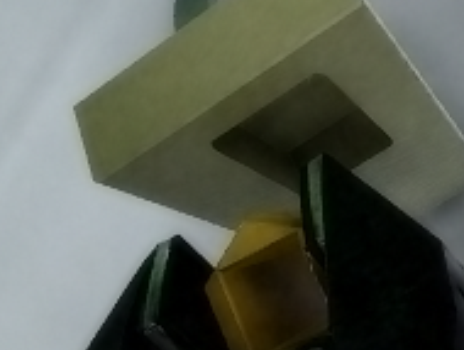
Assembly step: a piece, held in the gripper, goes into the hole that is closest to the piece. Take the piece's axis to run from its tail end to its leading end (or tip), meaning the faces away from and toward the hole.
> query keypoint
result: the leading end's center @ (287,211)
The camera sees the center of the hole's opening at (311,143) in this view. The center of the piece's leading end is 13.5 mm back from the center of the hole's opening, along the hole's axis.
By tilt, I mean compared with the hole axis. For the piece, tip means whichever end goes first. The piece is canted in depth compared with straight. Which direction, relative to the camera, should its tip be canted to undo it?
Away from the camera
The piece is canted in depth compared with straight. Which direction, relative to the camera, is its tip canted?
Toward the camera
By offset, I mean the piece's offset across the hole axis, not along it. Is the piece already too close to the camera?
Yes
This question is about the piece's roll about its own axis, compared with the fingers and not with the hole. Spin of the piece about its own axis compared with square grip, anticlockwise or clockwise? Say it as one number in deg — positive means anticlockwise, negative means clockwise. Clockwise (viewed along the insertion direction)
0
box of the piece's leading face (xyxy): [226, 201, 331, 224]
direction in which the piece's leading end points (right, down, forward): [-0.41, -0.86, 0.31]
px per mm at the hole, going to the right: 4.4
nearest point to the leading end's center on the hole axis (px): (337,195)
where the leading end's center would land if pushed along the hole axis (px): (263,157)
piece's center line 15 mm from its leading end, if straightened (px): (317,277)
